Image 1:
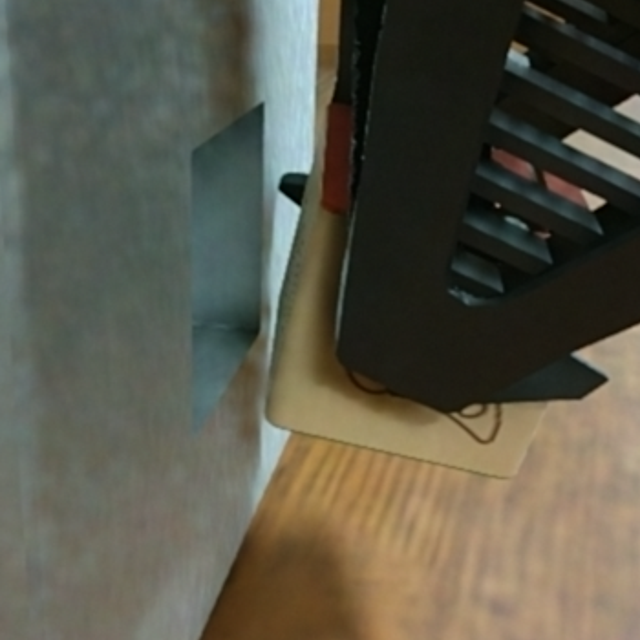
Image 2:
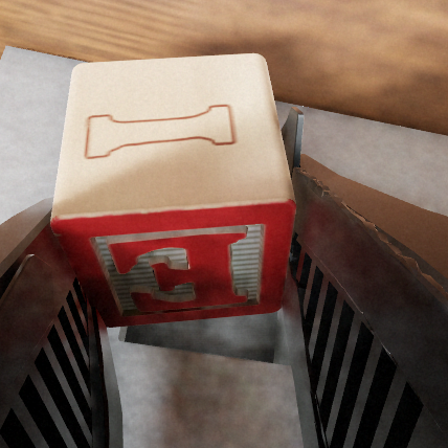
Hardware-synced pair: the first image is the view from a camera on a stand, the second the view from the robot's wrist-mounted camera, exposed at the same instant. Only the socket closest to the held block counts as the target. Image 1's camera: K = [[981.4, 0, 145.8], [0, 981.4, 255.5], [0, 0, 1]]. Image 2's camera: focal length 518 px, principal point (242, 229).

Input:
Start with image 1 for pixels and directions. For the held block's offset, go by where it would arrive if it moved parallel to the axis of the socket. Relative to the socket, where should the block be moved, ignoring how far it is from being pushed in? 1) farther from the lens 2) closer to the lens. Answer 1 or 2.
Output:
2
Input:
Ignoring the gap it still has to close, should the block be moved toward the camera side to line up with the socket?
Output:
Yes
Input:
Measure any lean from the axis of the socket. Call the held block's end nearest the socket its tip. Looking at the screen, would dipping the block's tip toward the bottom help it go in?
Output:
Yes
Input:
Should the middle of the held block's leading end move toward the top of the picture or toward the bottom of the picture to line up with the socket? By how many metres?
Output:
0.0008 m down
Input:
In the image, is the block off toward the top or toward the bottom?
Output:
Top
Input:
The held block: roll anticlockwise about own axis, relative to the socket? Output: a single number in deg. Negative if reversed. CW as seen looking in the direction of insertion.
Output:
11
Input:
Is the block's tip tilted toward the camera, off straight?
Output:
Yes.
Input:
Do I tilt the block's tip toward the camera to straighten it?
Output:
No.
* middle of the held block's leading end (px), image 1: (295, 255)
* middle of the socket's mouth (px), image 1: (231, 256)
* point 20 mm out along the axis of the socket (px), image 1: (406, 272)
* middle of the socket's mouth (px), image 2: (218, 271)
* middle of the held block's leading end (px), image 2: (188, 246)
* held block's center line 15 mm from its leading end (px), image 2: (181, 193)
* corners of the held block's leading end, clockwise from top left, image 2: (109, 190), (259, 179), (281, 313), (100, 329)
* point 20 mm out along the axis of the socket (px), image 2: (234, 229)
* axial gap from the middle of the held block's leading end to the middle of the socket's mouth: 0.0063 m
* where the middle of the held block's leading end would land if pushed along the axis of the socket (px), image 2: (185, 259)
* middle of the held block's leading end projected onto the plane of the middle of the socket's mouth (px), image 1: (245, 251)
